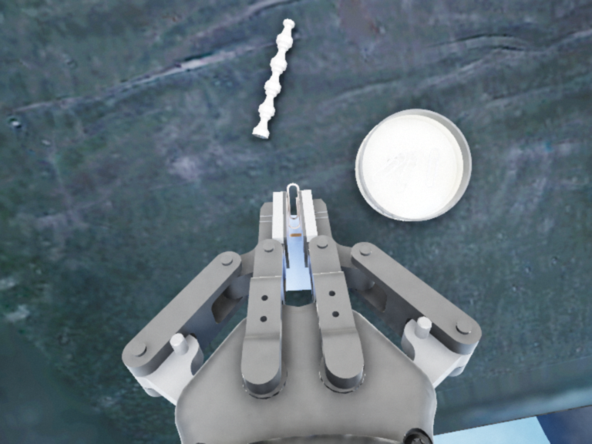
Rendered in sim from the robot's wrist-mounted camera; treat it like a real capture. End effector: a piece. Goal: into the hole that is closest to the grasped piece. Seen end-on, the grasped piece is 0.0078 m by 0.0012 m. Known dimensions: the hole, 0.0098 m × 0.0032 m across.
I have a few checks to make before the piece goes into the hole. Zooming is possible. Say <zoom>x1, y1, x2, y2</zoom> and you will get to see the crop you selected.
<zoom>260, 160, 360, 260</zoom>
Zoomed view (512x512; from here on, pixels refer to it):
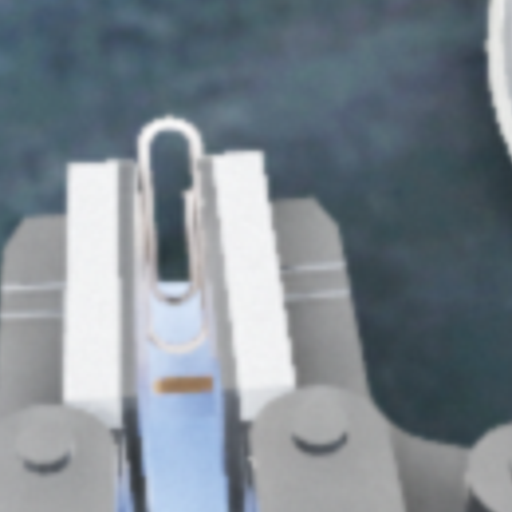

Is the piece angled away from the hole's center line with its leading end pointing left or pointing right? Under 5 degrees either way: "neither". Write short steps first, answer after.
Leading end at (179, 353)
20 mm back along its center line: (167, 191)
If it were straight, that would be at (171, 192)
The difference has a component of 3.6 px left
At about 9.41 px/mm, that's 3.6 / 9.41 = 0.4 mm
Its rear end leans asin(0.4 / 20) = 1° that way, so its leading end points right
=> neither

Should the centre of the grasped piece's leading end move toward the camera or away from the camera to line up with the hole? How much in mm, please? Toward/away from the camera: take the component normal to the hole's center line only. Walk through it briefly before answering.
Leading end at (179, 353), hole at (198, 384)
Gap along the axis ≈ 5.3 mm
Pushed straight in, it lands at (182, 393)
Its miss has a component of 8.9 px toward the camera
Scale that way ≈ 4.82 px/mm
Offset = 8.9 / 4.82 = 1.8 mm
=> Away, 1.8 mm
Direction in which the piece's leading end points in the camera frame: [0.06, 0.87, 0.50]
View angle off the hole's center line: 57 degrees
